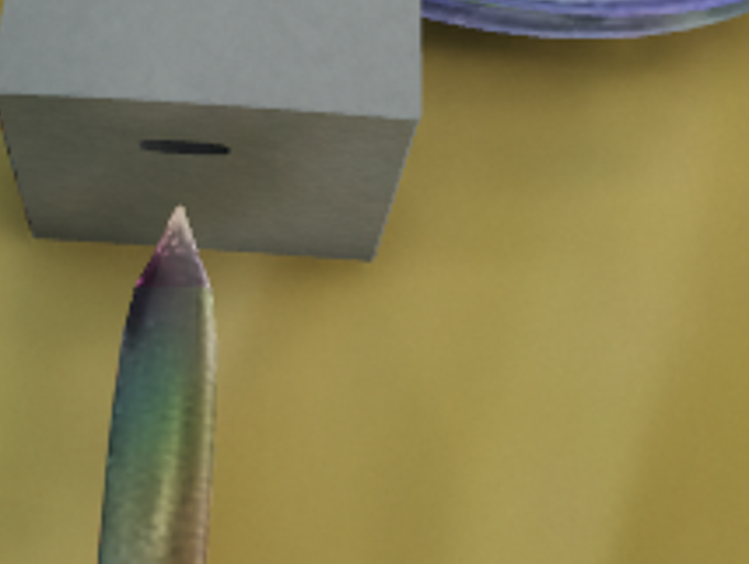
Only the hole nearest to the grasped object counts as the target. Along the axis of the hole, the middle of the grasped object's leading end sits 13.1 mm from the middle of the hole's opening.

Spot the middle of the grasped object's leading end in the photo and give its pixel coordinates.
(179, 206)
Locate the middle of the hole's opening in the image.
(184, 147)
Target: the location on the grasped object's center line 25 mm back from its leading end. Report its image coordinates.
(168, 347)
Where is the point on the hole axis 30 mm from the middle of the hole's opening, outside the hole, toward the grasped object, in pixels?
(169, 318)
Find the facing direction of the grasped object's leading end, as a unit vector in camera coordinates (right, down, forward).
[0.07, -0.91, 0.41]
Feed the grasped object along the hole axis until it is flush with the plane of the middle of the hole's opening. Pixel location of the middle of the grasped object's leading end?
(186, 132)
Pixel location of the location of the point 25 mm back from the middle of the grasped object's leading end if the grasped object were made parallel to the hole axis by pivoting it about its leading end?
(167, 356)
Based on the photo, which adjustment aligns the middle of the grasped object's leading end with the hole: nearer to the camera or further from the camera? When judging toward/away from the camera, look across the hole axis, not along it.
further
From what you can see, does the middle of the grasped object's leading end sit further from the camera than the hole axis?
no
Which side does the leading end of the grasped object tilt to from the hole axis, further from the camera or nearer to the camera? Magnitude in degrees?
8.6 degrees further
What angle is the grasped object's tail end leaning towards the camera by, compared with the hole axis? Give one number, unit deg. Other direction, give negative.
8.6
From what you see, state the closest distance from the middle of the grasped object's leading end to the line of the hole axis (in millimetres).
5.3
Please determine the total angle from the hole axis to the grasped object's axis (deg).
8.6
